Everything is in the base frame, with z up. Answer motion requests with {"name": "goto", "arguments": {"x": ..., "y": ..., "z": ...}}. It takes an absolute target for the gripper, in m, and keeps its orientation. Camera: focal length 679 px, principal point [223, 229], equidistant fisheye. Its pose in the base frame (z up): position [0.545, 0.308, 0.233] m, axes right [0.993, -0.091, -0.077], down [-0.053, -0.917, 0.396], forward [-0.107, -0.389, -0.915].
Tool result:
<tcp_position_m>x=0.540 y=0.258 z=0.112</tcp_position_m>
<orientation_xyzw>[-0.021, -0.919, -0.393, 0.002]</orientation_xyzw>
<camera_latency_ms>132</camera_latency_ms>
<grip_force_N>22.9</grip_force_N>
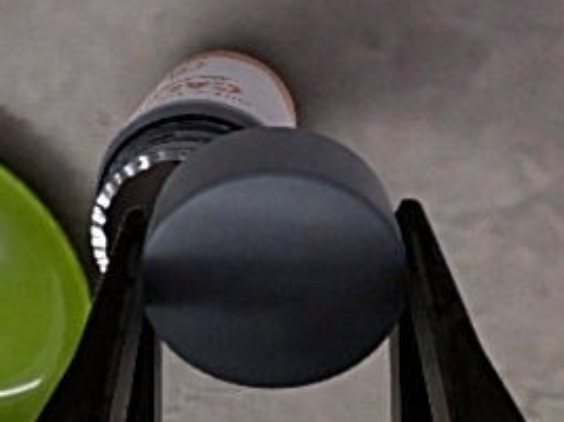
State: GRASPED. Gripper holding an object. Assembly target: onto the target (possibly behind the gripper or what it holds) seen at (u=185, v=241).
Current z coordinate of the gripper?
0.112 m

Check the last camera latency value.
132 ms

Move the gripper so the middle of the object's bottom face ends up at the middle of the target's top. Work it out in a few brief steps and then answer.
Now at x=0.540 y=0.258 z=0.112
Move by x=-0.019 y=-0.002 z=-0.005
x: 0.540 - 0.019 = 0.521
y: 0.258 - 0.002 = 0.256
z: 0.112 - 0.005 = 0.107
Answer: {"name": "goto", "arguments": {"x": 0.521, "y": 0.256, "z": 0.107}}
